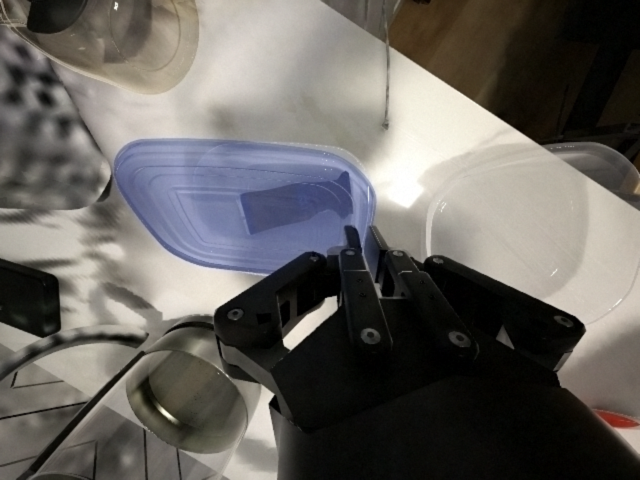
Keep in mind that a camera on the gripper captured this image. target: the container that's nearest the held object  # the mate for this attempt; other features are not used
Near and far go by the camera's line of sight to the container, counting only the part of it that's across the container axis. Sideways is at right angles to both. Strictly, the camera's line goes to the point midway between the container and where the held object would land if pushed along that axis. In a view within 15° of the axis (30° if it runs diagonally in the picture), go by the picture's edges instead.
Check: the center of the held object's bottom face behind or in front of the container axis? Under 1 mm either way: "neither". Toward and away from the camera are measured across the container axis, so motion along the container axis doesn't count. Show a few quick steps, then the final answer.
Leading end at [253, 222], container at [277, 215]
Gap along the axis ≈ 40.5 mm
Pushed straight on, it lands at [272, 212]
Its miss has a component of 3.7 px away from the viewer
Scale that way ≈ 1.1 px/mm
Offset = 3.7 / 1.1 = 3.4 mm
So: behind
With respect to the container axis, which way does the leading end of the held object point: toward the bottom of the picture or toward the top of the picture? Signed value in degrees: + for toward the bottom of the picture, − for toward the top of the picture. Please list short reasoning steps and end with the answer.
Leading end at [253, 222]
10 mm back along its center line: [249, 233]
If it were straight, that would be at [247, 225]
The difference has a component of 8.0 px toward the bottom of the picture
At about 1.52 px/mm, that's 8.0 / 1.52 = 5.3 mm
Its tail end leans asin(5.3 / 10) = 32° that way, so its leading end points toward the top of the picture
So: -32
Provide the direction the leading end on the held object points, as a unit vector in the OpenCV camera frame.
[0.08, -0.78, 0.63]
